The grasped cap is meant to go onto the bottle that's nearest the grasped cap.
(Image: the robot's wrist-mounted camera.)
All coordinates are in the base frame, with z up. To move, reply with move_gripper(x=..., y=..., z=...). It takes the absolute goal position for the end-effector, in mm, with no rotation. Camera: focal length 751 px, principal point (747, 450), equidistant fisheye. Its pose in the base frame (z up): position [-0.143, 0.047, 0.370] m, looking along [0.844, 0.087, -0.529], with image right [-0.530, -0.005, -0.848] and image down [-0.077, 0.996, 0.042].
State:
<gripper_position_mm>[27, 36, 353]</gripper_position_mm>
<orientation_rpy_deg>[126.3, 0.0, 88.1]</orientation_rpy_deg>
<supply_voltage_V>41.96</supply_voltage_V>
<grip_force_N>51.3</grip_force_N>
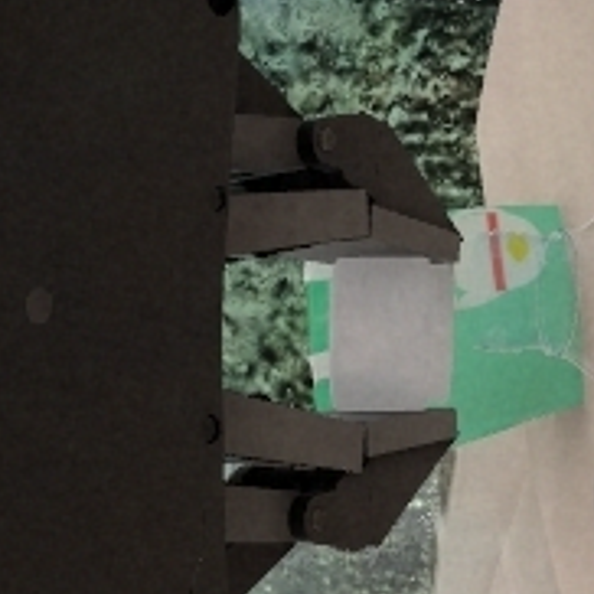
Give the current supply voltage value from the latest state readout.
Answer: 41.96 V
